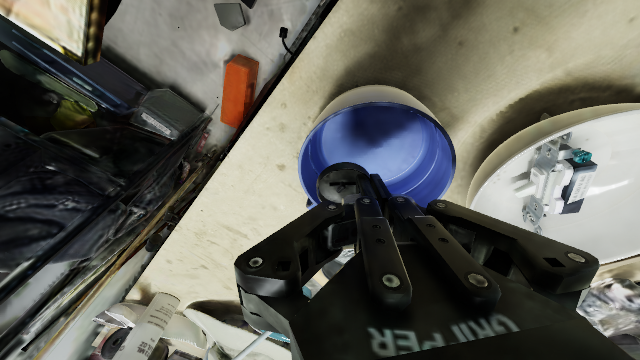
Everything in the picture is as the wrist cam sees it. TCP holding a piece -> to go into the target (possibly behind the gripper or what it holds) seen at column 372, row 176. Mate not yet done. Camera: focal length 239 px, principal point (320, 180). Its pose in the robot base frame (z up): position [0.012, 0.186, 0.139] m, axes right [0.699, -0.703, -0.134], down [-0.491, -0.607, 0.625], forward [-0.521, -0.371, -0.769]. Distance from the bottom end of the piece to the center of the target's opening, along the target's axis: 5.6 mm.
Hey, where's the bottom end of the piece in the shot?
(343, 183)
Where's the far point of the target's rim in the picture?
(368, 224)
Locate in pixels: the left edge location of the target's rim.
(301, 175)
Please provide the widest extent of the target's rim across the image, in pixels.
151
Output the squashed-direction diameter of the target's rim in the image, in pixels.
118
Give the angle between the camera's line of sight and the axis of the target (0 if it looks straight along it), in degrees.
38
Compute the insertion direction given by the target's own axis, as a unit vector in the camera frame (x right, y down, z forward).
[0.13, -0.63, 0.77]
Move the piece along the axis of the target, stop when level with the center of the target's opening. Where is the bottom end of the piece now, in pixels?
(344, 178)
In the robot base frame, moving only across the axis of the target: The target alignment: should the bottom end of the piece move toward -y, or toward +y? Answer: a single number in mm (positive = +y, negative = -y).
-11.1
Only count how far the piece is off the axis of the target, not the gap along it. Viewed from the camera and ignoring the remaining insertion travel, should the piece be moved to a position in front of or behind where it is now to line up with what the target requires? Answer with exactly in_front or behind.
in_front
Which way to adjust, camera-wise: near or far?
Near.
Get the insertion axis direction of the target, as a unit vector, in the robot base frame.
[0.00, 0.00, -1.00]
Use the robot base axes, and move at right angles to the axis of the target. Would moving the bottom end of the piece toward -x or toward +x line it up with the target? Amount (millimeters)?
16.7 mm +x
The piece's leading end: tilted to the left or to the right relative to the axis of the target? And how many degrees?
8° left
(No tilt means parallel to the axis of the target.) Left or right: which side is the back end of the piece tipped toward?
Right
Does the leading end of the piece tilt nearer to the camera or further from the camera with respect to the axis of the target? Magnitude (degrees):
1° nearer
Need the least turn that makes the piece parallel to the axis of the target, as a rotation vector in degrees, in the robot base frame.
[-6, -6, 0]
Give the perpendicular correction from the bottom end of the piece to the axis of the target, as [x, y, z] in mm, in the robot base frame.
[16.7, -11.1, 0.0]
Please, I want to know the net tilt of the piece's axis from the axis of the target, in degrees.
8
